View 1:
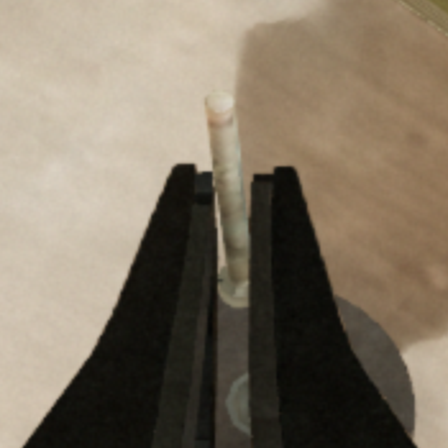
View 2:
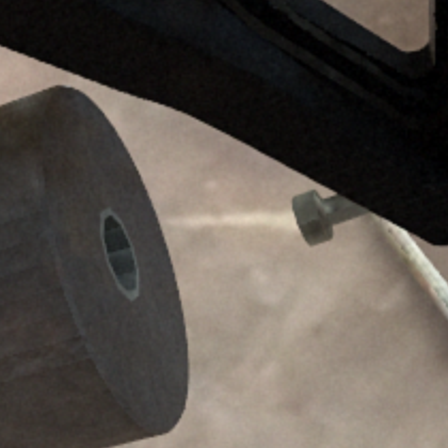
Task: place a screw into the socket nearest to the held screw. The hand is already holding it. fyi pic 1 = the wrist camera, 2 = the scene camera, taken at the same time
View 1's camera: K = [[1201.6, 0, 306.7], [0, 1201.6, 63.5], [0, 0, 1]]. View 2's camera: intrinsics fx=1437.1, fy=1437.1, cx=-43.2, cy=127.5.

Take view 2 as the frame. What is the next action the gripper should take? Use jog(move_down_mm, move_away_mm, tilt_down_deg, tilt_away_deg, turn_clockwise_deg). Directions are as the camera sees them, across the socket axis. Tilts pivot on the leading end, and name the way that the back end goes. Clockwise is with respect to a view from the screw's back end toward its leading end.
jog(-2.5, -6.0, 3, 0, 0)
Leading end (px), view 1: [242, 289]
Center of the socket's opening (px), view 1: [267, 402]
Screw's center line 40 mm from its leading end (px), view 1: [219, 101]
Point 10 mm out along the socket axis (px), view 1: [265, 367]
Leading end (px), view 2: [300, 221]
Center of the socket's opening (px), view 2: [120, 253]
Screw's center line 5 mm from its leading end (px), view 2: [340, 208]
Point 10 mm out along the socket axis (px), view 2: [197, 230]
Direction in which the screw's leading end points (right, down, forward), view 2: [-0.86, 0.35, 0.37]
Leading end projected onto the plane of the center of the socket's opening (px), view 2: [139, 269]
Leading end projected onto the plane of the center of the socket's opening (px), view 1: [247, 368]
